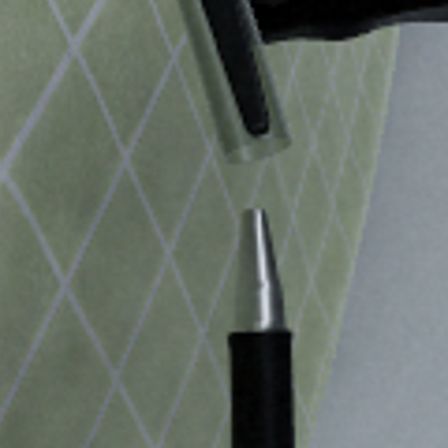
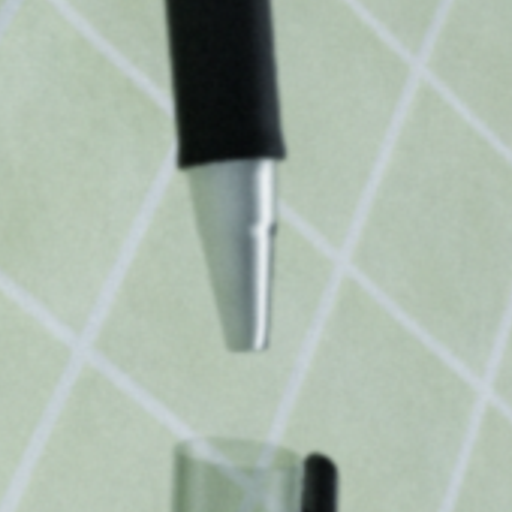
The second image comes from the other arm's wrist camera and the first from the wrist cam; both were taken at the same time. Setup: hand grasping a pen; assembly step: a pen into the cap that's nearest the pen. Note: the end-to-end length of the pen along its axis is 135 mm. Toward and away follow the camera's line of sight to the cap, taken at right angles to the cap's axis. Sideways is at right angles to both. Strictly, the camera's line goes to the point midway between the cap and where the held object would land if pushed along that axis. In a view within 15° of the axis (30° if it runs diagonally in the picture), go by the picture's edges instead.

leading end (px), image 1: (253, 210)
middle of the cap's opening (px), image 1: (257, 151)
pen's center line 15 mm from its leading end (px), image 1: (259, 328)
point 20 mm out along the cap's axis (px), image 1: (296, 300)
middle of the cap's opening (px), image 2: (237, 452)
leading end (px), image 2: (247, 351)
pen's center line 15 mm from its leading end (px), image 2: (232, 169)
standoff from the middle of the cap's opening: 7.8 mm
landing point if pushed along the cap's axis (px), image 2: (241, 443)
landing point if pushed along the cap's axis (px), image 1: (237, 153)
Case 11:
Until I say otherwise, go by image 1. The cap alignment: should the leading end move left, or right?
right
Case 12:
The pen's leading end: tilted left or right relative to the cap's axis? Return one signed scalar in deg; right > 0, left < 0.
10.9
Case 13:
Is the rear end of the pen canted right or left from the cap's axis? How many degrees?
left, 10.9°
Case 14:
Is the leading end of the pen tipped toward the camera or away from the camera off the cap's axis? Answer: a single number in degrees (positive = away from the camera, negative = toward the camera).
-2.9
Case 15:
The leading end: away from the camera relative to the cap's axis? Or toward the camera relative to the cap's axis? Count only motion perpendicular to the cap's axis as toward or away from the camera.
toward
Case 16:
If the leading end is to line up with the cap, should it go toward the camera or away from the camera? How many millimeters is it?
away, 1.9 mm
